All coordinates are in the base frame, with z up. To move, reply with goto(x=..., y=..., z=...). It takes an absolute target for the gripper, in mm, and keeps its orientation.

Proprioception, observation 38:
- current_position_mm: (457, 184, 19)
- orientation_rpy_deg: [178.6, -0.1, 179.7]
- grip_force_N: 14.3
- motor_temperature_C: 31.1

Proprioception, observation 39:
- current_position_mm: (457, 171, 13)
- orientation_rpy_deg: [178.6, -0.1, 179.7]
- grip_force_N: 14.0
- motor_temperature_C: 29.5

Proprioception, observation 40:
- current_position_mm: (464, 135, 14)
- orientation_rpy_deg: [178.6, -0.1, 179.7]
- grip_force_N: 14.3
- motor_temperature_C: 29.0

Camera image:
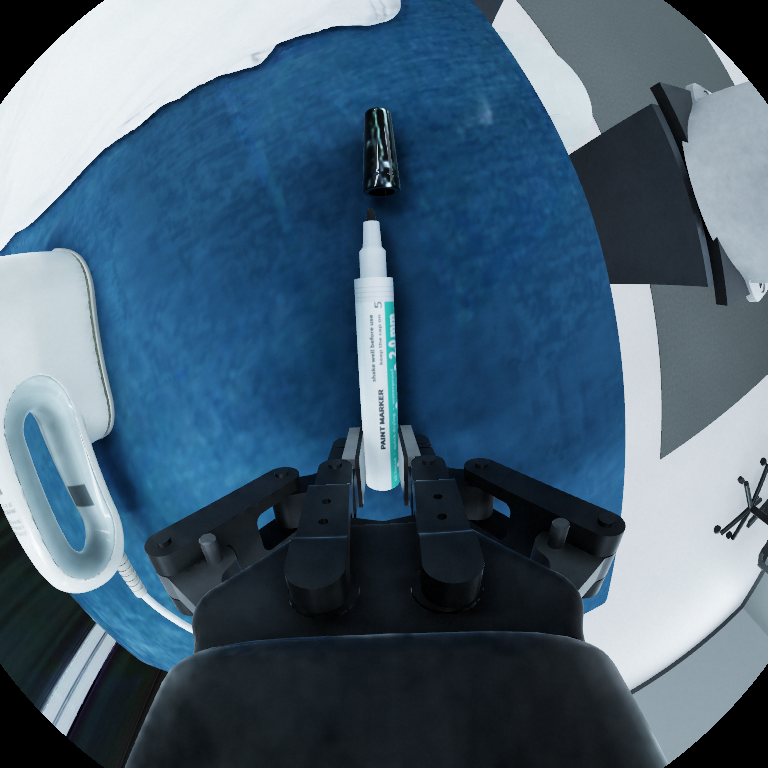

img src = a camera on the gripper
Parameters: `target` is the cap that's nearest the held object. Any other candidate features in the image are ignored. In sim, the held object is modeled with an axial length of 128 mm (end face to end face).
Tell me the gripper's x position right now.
464
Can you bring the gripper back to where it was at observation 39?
goto(x=457, y=171, z=13)
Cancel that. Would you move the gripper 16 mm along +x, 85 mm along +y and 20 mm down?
goto(x=480, y=220, z=-6)
